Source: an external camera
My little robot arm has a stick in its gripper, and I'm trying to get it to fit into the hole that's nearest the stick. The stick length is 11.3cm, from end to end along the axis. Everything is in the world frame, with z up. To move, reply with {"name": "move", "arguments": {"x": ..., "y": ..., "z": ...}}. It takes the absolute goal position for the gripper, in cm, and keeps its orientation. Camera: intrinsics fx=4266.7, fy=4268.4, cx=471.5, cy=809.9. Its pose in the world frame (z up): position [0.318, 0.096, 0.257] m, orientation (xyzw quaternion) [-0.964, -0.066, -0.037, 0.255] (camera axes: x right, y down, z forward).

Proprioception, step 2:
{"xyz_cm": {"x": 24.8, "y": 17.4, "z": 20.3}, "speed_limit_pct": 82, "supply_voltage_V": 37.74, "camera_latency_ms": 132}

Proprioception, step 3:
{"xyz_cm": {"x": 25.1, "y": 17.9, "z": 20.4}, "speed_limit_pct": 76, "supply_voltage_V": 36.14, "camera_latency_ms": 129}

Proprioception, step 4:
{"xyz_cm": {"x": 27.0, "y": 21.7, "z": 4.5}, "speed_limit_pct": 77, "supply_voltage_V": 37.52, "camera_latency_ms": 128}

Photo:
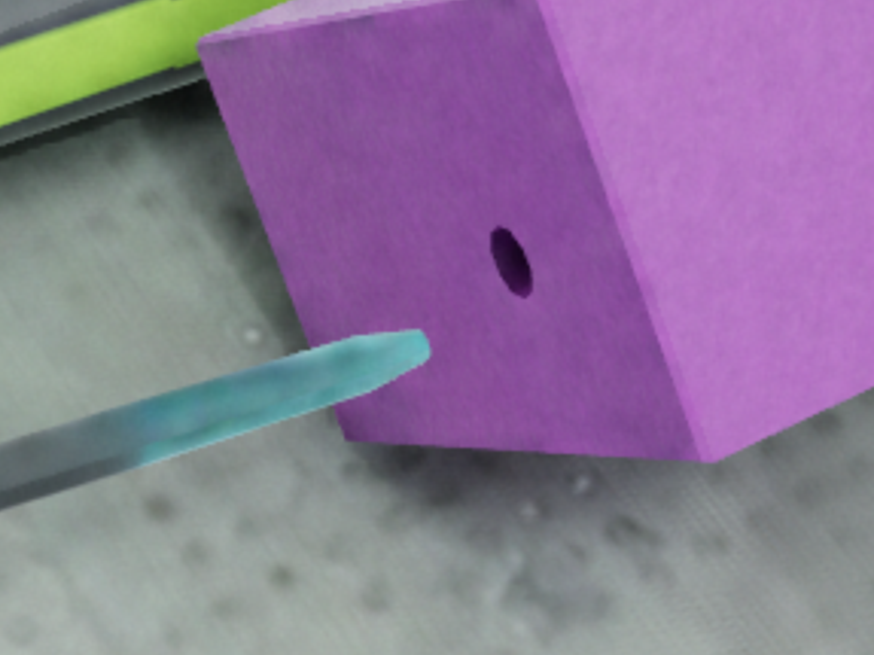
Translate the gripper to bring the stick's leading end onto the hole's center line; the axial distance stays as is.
{"name": "move", "arguments": {"x": 26.7, "y": 22.1, "z": 4.1}}
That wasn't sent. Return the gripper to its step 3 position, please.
{"name": "move", "arguments": {"x": 25.1, "y": 17.9, "z": 20.4}}
